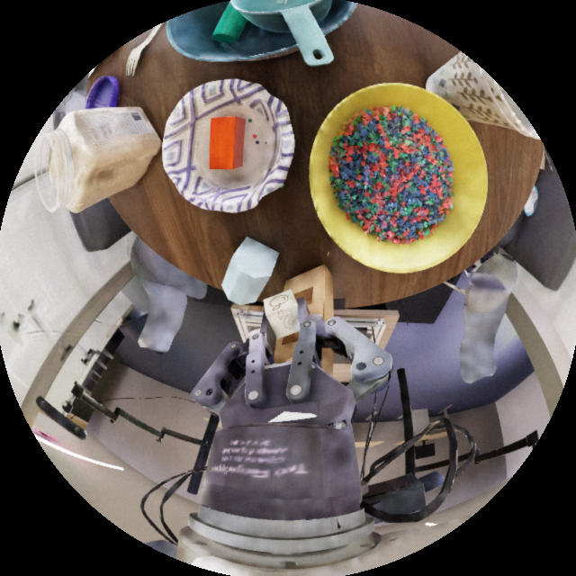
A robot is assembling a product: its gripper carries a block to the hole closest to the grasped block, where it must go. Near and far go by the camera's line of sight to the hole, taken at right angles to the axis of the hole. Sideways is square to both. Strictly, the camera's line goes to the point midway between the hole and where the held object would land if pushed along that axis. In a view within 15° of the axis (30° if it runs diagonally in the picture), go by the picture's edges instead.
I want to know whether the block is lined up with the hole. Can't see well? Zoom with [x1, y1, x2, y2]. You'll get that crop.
[230, 270, 330, 370]
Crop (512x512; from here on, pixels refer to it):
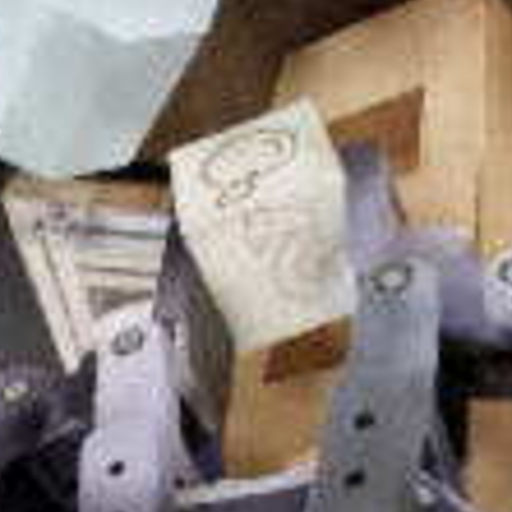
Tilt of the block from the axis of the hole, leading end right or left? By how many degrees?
left, 15°
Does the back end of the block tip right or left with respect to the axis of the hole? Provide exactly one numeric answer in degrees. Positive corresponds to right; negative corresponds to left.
15
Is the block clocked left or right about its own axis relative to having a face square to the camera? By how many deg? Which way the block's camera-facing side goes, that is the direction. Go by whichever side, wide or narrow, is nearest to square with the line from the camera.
left, 4°
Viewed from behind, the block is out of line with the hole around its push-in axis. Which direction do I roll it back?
Clockwise
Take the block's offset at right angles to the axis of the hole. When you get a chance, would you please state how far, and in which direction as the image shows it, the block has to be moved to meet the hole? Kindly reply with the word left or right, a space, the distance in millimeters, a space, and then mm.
right 2 mm
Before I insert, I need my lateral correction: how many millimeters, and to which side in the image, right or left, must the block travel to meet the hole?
2 mm, right
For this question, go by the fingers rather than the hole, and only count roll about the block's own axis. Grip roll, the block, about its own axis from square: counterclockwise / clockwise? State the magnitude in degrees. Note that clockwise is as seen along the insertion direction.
counterclockwise, 11°
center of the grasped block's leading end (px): (301, 282)
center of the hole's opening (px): (338, 307)
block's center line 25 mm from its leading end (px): (258, 181)
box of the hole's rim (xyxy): [262, 229, 411, 385]
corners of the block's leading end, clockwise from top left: (221, 265), (355, 214), (391, 299), (240, 356)
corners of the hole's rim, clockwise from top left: (286, 270), (411, 229), (399, 350), (262, 385)
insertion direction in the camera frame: [0.54, 0.70, 0.46]
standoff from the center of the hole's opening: 12 mm
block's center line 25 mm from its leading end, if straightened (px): (227, 199)
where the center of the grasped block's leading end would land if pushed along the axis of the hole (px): (332, 316)
